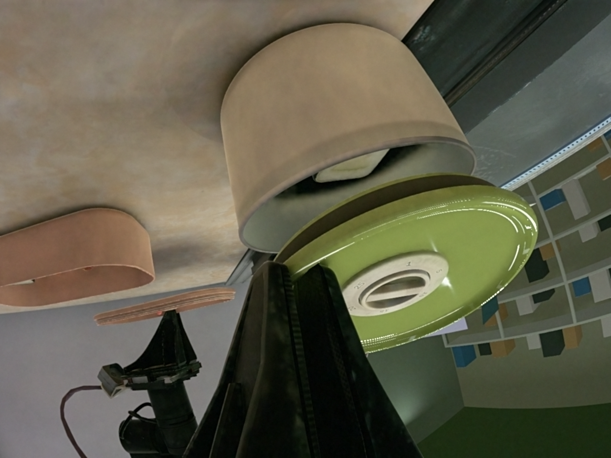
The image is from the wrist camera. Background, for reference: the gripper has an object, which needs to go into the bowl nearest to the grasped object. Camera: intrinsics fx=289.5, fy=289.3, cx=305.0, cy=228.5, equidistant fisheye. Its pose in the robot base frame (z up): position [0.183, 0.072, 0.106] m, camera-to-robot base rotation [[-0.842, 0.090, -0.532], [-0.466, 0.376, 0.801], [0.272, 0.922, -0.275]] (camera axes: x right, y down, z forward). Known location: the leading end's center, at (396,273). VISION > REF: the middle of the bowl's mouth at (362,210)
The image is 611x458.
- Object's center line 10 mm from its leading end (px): (403,294)
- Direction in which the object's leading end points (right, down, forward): [-0.15, -0.75, 0.64]
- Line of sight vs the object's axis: 63 degrees
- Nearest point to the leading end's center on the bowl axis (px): (385,277)
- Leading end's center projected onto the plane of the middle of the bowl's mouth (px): (371,202)
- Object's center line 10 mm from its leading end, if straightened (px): (403,296)
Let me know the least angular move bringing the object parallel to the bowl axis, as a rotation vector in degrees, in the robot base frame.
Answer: [-18, -17, 0]
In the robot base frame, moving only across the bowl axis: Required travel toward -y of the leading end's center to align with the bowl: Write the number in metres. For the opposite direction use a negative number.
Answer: -0.0091
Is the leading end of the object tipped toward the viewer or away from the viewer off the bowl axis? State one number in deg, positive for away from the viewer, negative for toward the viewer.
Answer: 25
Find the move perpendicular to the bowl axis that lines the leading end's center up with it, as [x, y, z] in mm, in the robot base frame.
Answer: [-2.5, 9.1, 0.0]
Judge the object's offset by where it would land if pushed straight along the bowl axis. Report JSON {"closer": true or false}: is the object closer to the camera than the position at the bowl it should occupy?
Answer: {"closer": true}
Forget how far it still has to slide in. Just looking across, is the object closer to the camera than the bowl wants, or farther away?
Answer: closer
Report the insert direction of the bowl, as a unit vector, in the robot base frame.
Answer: [0.00, 0.00, -1.00]
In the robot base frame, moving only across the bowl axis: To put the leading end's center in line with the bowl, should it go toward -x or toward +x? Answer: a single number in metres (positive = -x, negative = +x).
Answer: 0.0025
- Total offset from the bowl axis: 0.0094 m
